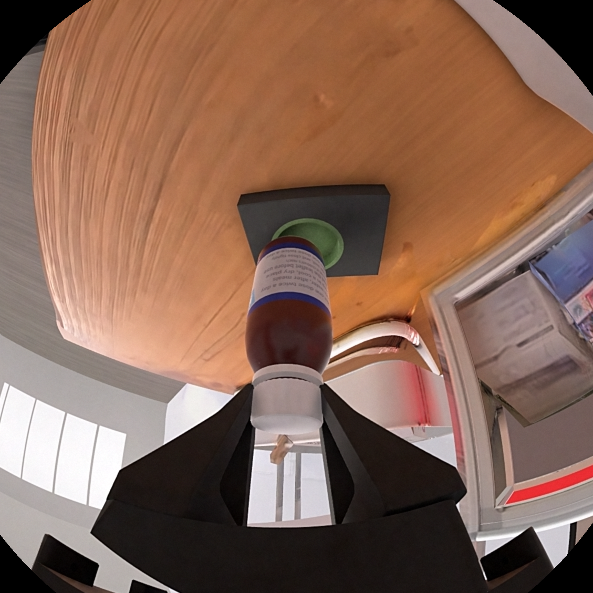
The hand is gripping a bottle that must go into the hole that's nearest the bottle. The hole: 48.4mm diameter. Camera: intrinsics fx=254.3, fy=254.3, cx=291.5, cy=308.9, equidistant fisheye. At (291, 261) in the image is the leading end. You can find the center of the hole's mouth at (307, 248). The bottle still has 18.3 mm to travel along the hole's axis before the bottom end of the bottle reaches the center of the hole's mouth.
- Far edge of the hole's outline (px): (306, 270)
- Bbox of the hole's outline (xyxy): [275, 222, 339, 270]
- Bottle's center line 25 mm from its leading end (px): (290, 284)
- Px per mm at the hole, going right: 1.3
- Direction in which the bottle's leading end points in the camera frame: [0.01, -0.72, 0.69]
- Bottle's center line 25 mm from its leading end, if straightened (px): (289, 288)
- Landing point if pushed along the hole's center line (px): (291, 244)

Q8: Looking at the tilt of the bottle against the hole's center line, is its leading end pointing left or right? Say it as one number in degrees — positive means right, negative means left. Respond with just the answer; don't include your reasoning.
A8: -1

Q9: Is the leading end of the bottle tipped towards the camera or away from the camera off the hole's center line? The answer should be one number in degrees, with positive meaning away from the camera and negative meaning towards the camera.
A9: +8

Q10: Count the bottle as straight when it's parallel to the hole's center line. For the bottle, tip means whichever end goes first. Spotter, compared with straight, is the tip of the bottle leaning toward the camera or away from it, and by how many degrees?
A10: Away from the camera, 8°

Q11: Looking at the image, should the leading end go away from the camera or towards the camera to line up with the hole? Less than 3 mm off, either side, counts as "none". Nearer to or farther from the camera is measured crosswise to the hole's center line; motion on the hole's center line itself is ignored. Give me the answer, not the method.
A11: Away
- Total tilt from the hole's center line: 8°
